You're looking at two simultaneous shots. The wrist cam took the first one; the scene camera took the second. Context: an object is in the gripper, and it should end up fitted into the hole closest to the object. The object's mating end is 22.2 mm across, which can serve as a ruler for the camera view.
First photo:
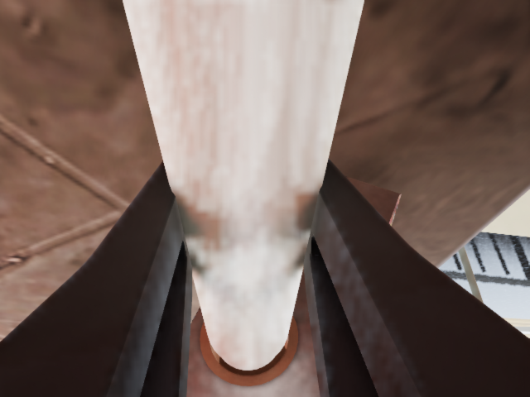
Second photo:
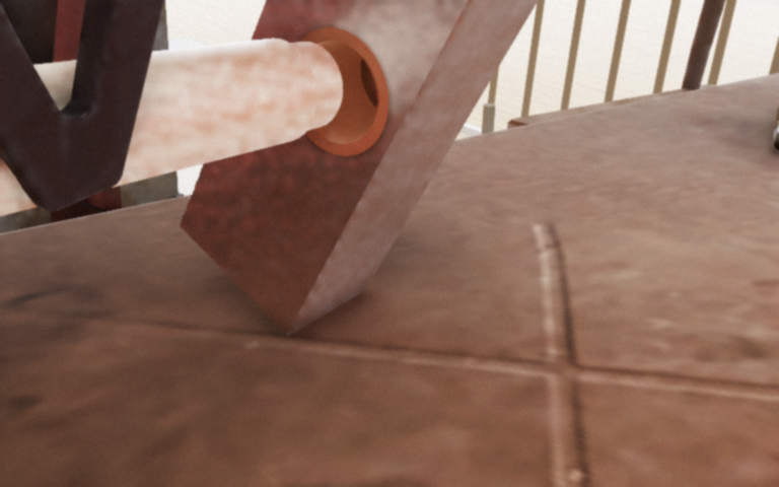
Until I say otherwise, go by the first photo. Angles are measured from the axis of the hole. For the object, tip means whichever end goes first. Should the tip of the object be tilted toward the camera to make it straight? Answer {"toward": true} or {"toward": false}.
{"toward": true}
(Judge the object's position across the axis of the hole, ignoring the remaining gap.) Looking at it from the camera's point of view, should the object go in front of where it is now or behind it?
behind
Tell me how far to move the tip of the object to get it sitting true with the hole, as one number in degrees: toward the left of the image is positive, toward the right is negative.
-3°
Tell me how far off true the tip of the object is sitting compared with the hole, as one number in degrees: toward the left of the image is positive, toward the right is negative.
3°
